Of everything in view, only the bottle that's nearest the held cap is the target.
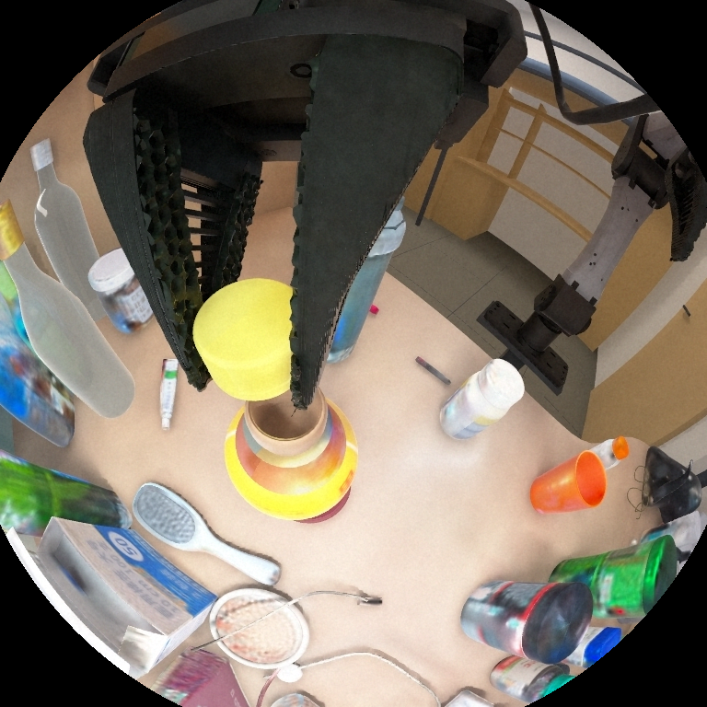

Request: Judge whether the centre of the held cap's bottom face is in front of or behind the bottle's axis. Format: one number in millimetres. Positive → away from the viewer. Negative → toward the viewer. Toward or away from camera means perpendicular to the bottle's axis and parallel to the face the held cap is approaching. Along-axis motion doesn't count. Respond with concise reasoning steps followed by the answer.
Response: Leading end at x=258, y=353, bottle at x=285, y=404
Gap along the axis ≈ 11.5 mm
Pushed straight on, it lands at x=262, y=373
Its miss has a component of 33.9 px away from the viewer
Scale that way ≈ 2.78 px/mm
Offset = 33.9 / 2.78 = 12.2 mm
Answer: 12.2

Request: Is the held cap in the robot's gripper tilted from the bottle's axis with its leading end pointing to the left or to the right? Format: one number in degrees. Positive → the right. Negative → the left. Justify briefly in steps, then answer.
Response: Leading end at x=258, y=353
10 mm back along its center line: x=252, y=332
If it were straight, that would be at x=254, y=331
The difference has a component of 2.8 px to the left
At about 3.72 px/mm, that's 2.8 / 3.72 = 0.8 mm
Its top leans asin(0.8 / 10) = 5° that way, so its leading end points to the right
Answer: 5

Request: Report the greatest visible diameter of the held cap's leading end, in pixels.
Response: 102 px

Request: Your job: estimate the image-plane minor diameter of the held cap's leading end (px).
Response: 84 px

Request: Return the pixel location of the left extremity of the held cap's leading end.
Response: x=209, y=362

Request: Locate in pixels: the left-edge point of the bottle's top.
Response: x=245, y=410

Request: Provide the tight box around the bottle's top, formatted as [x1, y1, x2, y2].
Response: [246, 370, 325, 442]

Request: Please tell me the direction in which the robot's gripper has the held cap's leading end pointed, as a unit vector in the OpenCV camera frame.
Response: [-0.11, 0.56, 0.82]
